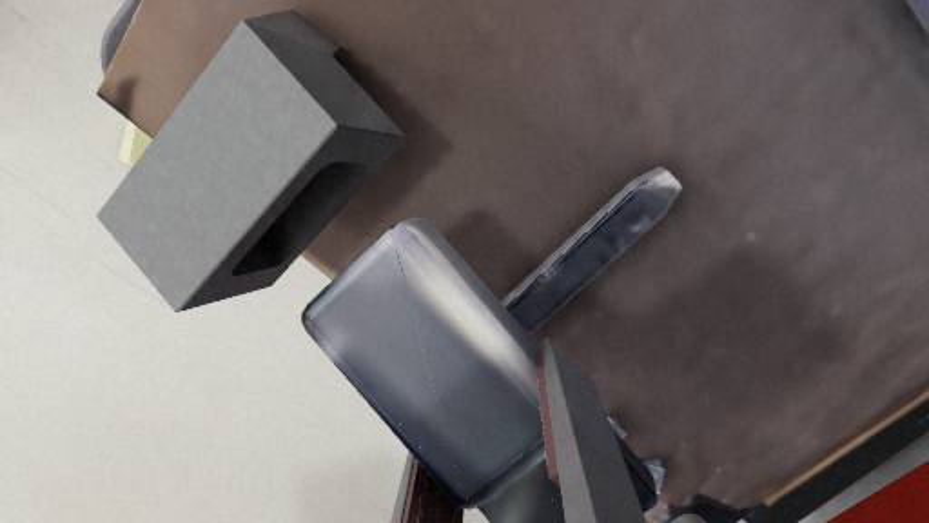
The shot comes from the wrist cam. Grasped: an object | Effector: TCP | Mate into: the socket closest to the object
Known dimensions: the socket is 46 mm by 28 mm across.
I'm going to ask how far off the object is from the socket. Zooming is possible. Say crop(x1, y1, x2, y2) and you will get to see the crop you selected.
crop(70, 23, 570, 523)
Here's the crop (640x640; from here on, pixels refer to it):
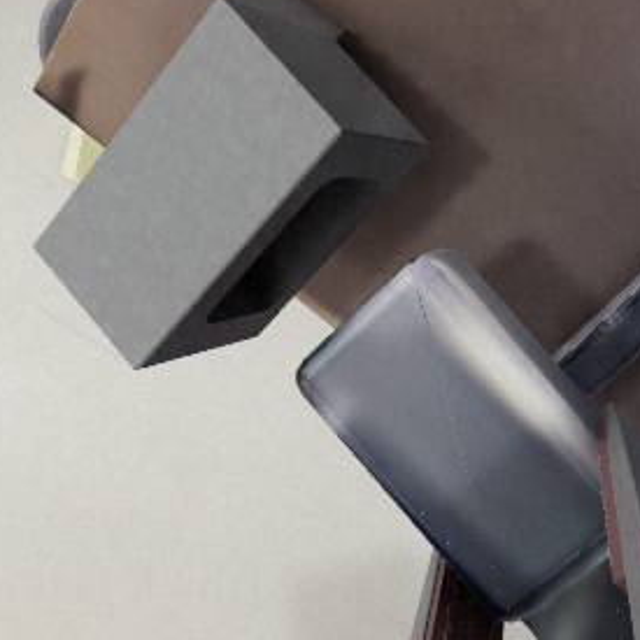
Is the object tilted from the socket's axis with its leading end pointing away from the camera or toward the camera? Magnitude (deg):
toward, 6°
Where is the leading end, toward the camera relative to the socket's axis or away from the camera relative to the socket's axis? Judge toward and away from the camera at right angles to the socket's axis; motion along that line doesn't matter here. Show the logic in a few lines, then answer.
Leading end at [368, 305], socket at [296, 250]
Gap along the axis ≈ 19.4 mm
Pushed straight in, it lands at [314, 243]
Its miss has a component of 5.5 px away from the camera
Scale that way ≈ 1.42 px/mm
Offset = 5.5 / 1.42 = 3.9 mm
Answer: away
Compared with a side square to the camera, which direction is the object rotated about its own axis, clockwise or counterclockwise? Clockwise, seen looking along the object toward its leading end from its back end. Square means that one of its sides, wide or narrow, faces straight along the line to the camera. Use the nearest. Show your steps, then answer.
Across its leading end, its midline runs from [309, 359] to [431, 247]
Square to the camera, that would run from [299, 363] to [436, 248]
So it's rolled about 22° counterclockwise
Answer: counterclockwise
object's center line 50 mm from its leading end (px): [512, 470]
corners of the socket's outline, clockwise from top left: [328, 176], [388, 179], [270, 310], [197, 327]
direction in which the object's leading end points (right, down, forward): [-0.65, -0.76, 0.00]
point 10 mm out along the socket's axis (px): [324, 283]
